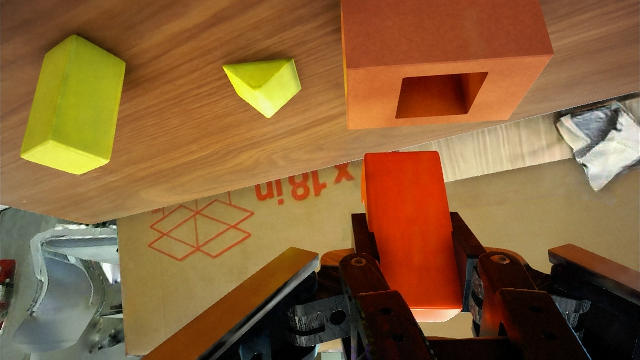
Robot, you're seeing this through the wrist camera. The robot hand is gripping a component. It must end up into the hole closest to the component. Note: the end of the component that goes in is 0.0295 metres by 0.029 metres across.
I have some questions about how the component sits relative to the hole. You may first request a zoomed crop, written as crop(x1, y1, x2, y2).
crop(270, 20, 610, 360)
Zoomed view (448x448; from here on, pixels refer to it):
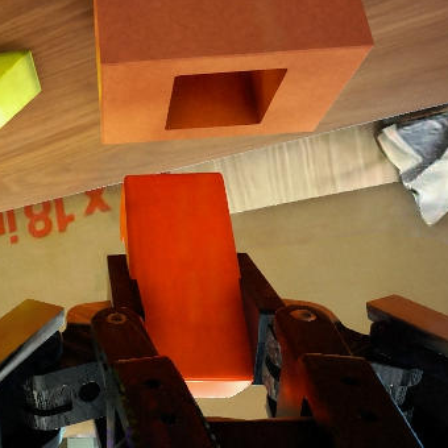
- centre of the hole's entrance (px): [220, 101]
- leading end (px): [166, 194]
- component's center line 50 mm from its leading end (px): [184, 352]
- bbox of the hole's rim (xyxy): [164, 67, 288, 130]
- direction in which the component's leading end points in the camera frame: [-0.01, -0.89, 0.46]
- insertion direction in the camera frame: [-0.03, -0.93, 0.36]
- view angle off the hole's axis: 59.4°
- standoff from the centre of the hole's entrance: 26.2 mm
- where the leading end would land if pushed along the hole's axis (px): [159, 122]
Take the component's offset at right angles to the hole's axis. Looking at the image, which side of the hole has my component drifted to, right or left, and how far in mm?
Left, 20.2 mm
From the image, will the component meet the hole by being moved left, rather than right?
No
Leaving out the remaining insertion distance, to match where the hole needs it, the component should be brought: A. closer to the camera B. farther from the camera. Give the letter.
A
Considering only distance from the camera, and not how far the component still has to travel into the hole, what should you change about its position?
Move it closer to the camera
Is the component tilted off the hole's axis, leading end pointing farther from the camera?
yes
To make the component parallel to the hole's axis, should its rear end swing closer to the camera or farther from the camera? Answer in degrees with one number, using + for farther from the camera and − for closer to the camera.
6.1
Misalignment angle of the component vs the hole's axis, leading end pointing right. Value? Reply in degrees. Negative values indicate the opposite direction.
-0.6
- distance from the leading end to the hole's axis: 21.3 mm
